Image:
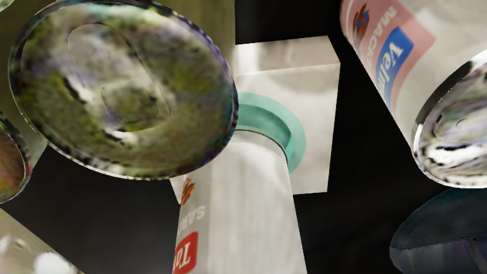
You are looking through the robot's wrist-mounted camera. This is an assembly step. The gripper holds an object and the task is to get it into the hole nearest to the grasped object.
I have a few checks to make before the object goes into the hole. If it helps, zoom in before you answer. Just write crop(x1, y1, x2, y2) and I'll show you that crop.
crop(100, 4, 370, 274)
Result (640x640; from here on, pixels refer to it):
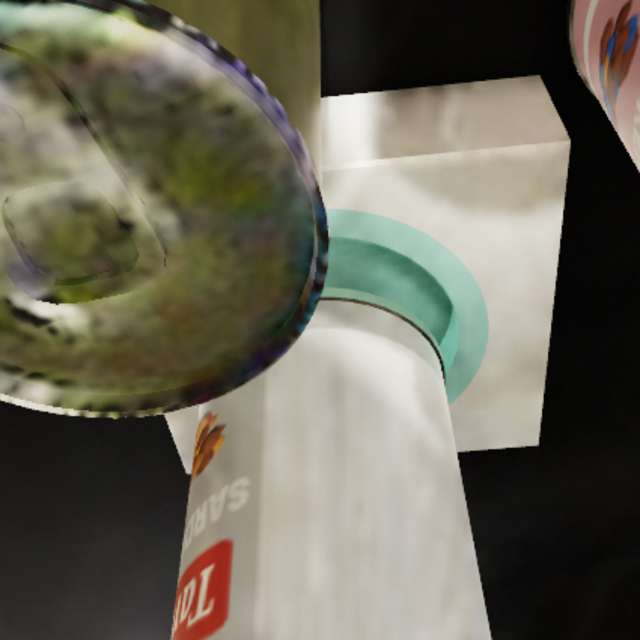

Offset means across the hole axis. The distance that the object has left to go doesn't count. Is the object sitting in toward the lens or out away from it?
out

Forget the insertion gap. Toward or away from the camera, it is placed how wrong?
Too far away from the camera

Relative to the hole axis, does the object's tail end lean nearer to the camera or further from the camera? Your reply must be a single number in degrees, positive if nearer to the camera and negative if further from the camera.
0
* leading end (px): [323, 379]
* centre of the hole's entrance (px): [324, 345]
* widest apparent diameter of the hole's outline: 270 px
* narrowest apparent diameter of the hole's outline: 194 px
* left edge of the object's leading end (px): [201, 382]
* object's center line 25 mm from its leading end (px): [325, 472]
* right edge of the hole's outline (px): [458, 343]
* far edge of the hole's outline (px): [325, 431]
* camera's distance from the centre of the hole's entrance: 17.5 cm
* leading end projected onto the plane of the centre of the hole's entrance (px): [322, 362]
